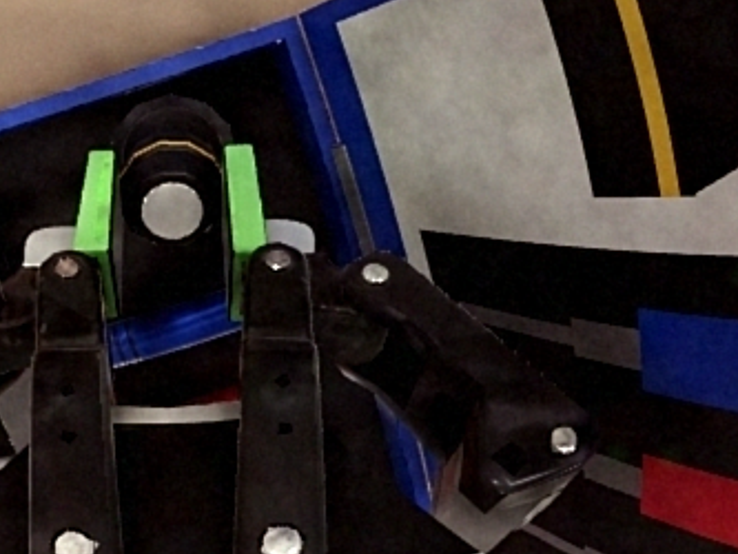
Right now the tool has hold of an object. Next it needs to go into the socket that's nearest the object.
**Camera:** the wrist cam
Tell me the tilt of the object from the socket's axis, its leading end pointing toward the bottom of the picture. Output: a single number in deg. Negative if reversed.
-11.8

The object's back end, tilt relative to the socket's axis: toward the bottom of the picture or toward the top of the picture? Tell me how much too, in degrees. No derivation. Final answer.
Down, 11.8°

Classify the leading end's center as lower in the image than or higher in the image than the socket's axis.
Lower

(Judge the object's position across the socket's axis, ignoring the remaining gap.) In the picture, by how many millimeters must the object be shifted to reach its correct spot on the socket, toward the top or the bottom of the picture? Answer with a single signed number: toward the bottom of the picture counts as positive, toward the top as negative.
-4 mm

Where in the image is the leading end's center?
[172, 177]

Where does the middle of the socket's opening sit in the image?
[173, 159]

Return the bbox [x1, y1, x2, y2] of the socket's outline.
[120, 106, 225, 210]

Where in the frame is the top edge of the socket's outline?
[173, 106]

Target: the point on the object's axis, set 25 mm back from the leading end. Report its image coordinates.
[172, 212]

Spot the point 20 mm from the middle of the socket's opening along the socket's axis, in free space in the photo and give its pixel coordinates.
[171, 167]

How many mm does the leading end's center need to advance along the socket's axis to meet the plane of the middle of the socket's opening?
Hard to tell when looking along the axis: roughly 0 to 14 mm. A side view would settle it.

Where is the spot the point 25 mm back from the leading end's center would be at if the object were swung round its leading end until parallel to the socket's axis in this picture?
[170, 192]

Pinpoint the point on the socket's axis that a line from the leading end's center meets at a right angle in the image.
[172, 162]

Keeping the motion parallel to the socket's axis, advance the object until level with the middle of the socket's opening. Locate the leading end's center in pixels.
[173, 173]
